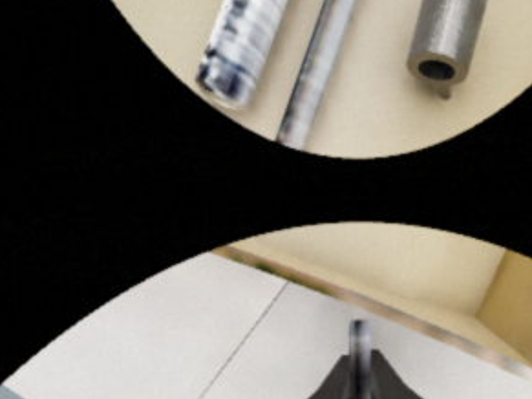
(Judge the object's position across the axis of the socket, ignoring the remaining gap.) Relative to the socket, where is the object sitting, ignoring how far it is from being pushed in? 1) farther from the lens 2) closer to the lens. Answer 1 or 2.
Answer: 2
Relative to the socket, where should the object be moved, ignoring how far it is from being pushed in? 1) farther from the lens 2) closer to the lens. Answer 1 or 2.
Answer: 1
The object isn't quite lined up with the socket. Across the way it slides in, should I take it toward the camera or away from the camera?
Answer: away
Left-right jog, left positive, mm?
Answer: -4.8 mm
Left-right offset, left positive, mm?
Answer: 4.8 mm
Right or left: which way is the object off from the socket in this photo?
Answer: It's off to the left.
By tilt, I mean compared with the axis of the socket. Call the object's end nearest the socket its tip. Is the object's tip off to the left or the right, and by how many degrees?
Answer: The left, 15°
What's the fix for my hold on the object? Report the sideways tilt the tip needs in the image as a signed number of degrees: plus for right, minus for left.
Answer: 15°
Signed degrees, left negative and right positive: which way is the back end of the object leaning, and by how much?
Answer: +15°
